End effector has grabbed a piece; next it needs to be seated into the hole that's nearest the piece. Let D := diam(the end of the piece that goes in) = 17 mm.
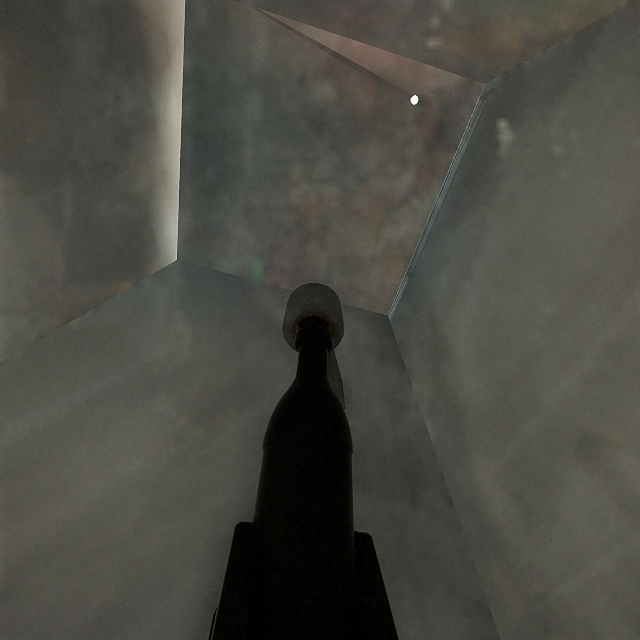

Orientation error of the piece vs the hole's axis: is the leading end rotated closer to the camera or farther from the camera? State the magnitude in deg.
23° closer

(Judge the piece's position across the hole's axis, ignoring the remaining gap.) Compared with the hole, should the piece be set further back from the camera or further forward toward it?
Further back
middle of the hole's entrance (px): (313, 330)
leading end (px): (314, 335)
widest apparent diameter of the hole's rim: 35 px
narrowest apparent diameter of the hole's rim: 30 px
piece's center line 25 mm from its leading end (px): (311, 386)
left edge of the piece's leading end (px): (295, 334)
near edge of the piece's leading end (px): (314, 324)
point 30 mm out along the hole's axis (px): (312, 366)
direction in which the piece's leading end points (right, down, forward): [0.03, -0.78, 0.62]
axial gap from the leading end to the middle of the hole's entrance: 15.5 mm
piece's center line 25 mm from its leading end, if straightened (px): (313, 369)
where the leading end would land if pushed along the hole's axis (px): (314, 319)
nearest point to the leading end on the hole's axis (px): (313, 347)
